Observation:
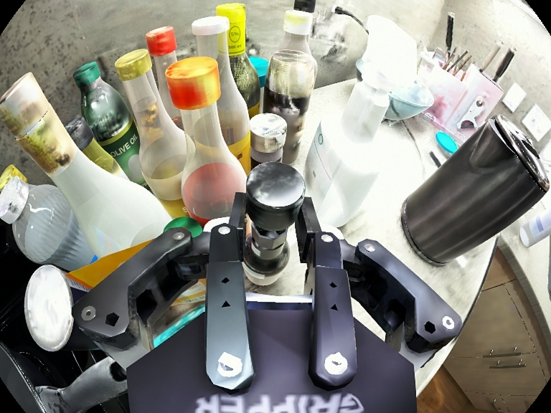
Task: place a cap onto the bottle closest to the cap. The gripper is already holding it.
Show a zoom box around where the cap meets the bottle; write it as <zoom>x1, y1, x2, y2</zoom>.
<zoom>220, 160, 320, 260</zoom>
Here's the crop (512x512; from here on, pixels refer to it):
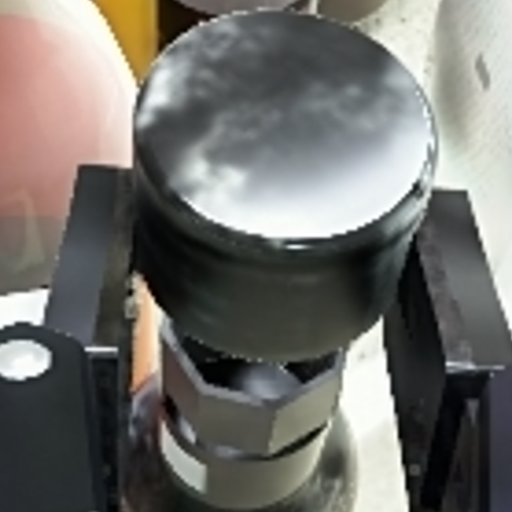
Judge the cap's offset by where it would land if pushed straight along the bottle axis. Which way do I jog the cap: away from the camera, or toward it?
away
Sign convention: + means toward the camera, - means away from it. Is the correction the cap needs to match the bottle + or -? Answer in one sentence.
The correction is -.
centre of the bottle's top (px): (260, 317)
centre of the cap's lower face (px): (269, 240)
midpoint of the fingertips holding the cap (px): (269, 240)
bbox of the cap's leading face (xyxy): [134, 132, 404, 363]
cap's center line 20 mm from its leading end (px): (283, 143)
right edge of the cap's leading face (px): (406, 259)
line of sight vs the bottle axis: 25°
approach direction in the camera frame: [-0.08, 0.48, 0.87]
